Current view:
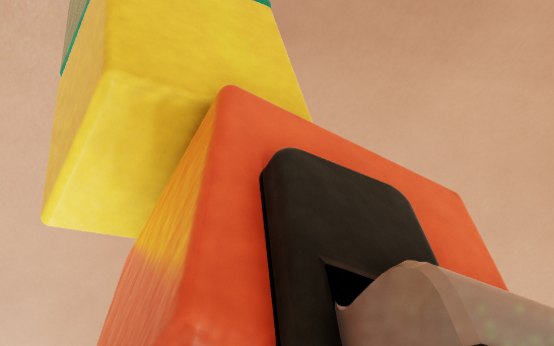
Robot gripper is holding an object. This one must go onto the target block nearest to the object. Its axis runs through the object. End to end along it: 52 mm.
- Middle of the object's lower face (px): [281, 226]
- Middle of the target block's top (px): [173, 183]
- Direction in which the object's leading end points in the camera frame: [0.08, -0.48, 0.87]
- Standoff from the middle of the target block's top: 16.2 mm
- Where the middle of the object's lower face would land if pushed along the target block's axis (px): [266, 165]
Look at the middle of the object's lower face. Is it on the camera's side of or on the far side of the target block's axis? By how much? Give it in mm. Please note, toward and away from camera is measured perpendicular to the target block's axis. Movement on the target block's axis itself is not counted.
0.5 mm to the camera's side
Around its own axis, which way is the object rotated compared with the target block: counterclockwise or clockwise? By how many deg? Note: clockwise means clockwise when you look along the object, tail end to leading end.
0°
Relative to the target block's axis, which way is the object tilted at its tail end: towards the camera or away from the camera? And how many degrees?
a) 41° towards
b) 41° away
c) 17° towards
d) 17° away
c
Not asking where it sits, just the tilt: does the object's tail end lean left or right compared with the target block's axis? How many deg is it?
11° left
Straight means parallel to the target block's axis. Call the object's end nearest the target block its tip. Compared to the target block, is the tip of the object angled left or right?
Right.
